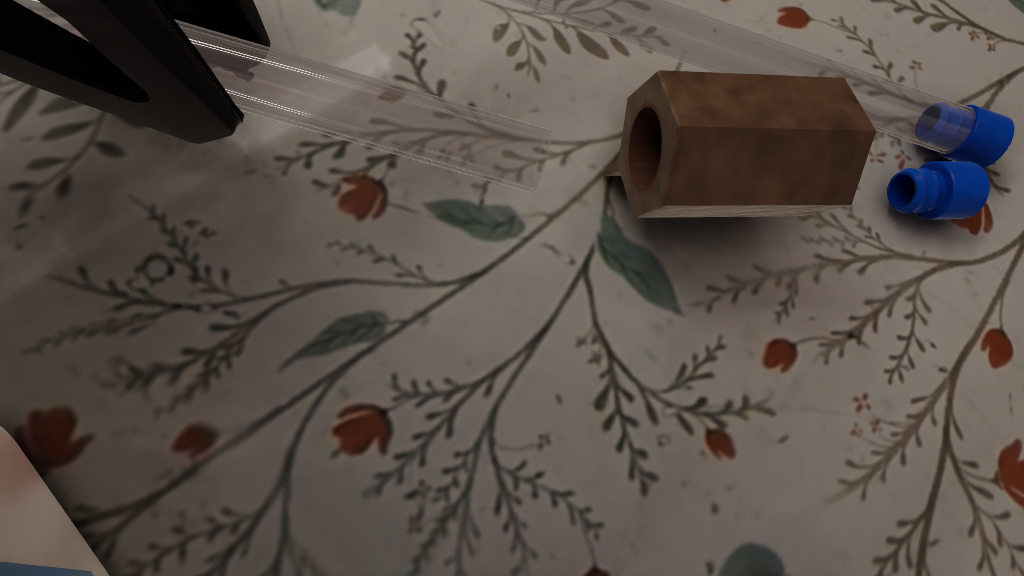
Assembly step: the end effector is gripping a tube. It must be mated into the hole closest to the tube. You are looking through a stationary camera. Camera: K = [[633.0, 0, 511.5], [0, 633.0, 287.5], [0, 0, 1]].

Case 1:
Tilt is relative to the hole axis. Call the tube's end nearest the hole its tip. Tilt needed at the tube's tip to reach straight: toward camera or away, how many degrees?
Away, 5.6°
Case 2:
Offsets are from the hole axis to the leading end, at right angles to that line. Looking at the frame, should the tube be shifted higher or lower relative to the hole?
Higher
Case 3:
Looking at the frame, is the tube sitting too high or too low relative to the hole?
Too low
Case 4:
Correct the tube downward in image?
No
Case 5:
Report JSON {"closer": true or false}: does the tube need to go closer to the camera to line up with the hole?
{"closer": true}
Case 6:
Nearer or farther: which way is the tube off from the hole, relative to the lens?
Farther
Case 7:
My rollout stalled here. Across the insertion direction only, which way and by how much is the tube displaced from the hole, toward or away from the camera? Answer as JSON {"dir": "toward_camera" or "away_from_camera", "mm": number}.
{"dir": "away_from_camera", "mm": 1.6}
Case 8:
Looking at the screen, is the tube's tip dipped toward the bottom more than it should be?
Yes
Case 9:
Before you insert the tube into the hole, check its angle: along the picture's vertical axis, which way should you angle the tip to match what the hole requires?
Up
